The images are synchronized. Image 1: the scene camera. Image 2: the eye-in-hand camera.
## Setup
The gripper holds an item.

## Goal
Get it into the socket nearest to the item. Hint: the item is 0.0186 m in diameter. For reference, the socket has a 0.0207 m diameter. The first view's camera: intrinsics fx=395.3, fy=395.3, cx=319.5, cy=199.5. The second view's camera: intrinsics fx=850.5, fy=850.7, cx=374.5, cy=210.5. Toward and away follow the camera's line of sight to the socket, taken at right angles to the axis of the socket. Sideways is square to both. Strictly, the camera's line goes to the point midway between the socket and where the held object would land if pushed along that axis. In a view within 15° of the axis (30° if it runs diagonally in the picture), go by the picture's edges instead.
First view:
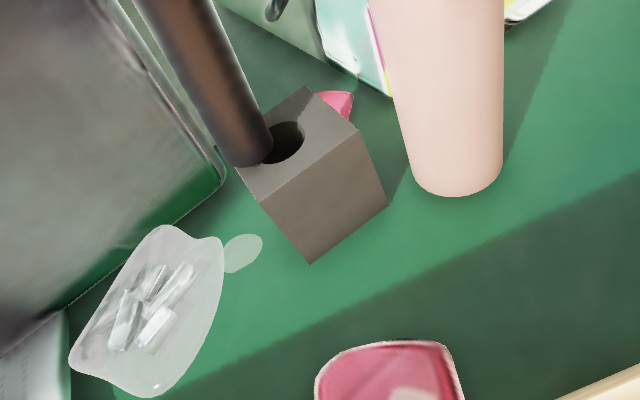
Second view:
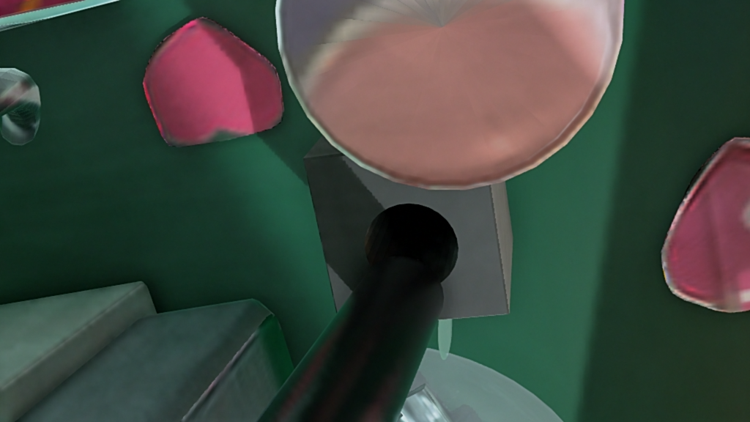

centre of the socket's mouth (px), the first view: [278, 141]
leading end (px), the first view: [249, 150]
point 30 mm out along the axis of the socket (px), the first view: [236, 75]
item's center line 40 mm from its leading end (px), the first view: [197, 48]
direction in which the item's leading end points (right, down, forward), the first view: [0.25, 0.65, 0.71]
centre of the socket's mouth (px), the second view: [411, 248]
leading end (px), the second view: [402, 294]
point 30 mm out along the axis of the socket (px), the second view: [390, 310]
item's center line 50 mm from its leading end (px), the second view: [348, 390]
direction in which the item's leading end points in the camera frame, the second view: [0.21, -0.22, 0.95]
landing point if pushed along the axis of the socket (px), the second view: [403, 291]
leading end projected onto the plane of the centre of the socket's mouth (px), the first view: [252, 153]

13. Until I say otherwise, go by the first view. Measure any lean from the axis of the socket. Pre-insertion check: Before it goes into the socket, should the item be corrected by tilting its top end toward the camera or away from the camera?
Its top end should be tilted 2° toward the camera.

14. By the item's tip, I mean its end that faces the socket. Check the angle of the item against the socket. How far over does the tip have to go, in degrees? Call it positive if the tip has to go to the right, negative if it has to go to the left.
+7°

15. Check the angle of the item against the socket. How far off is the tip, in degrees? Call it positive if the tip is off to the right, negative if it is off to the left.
-7°
